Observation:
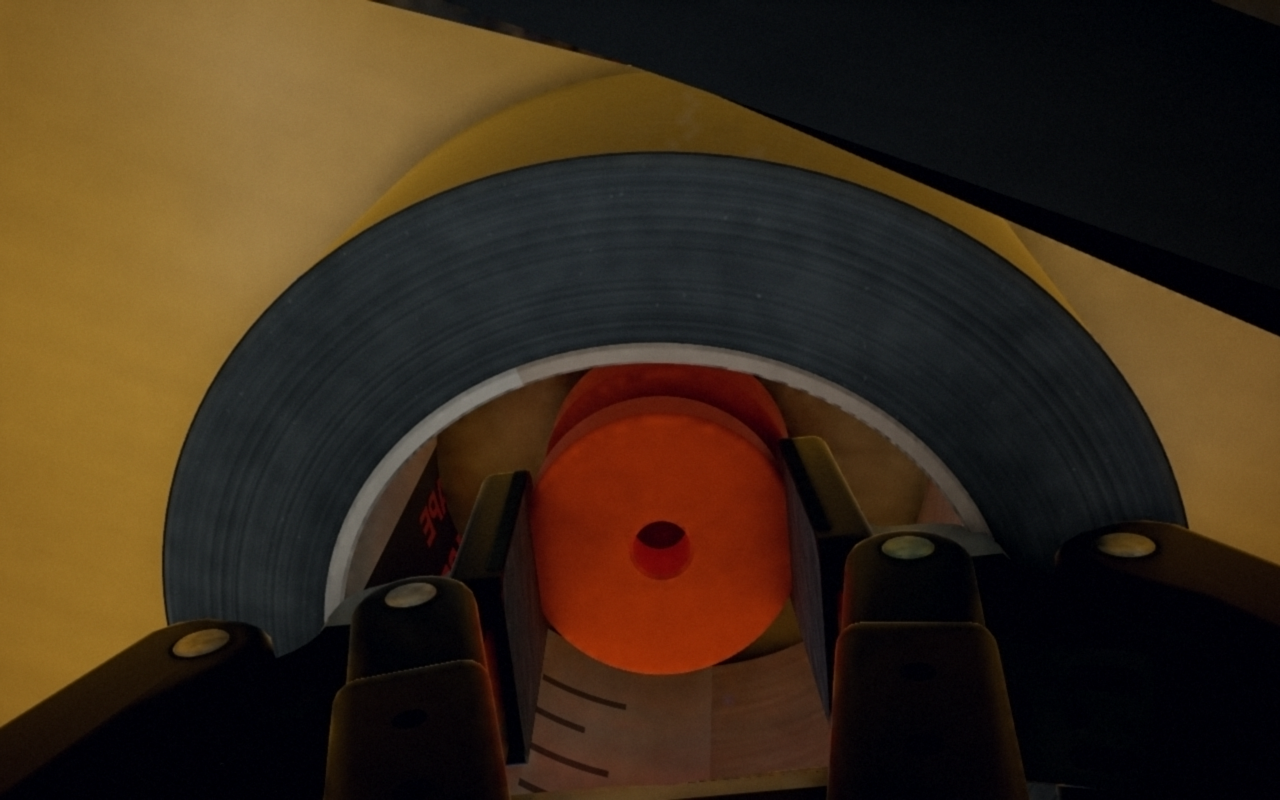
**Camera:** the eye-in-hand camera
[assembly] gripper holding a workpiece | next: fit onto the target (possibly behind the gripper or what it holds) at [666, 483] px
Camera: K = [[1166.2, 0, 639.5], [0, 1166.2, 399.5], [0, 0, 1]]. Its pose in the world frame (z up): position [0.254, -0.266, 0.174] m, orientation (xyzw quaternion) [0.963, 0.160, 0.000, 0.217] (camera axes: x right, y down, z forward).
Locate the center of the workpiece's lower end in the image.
[660, 522]
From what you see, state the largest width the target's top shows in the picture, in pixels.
248
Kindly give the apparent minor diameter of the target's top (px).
217
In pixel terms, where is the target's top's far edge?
[655, 588]
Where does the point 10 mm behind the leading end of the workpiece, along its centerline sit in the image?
[661, 549]
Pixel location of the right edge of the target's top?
[791, 496]
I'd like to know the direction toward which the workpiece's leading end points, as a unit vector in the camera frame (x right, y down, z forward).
[-0.01, -0.25, 0.97]
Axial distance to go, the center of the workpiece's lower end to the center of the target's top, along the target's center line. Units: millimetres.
10 mm
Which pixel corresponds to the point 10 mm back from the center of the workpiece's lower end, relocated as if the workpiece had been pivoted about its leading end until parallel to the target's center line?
[655, 562]
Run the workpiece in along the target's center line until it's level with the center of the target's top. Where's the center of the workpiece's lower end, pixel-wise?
[664, 485]
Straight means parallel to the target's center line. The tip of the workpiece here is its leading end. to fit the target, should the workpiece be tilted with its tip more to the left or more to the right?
right
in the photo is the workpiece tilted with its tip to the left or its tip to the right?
left
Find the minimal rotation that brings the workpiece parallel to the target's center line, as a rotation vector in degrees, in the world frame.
[11, -1, 0]
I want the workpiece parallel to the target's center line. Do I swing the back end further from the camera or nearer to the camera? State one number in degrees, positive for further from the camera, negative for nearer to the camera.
11
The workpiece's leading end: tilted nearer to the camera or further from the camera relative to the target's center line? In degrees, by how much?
11 degrees further
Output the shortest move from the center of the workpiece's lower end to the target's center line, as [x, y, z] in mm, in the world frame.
[0.3, 0.4, 0.0]
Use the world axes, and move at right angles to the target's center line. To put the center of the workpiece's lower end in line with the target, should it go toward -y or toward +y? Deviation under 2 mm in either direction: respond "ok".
ok
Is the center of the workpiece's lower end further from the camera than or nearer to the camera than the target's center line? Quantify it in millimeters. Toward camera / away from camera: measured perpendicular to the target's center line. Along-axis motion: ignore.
0 mm
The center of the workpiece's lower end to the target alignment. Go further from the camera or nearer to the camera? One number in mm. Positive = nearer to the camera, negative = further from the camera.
0
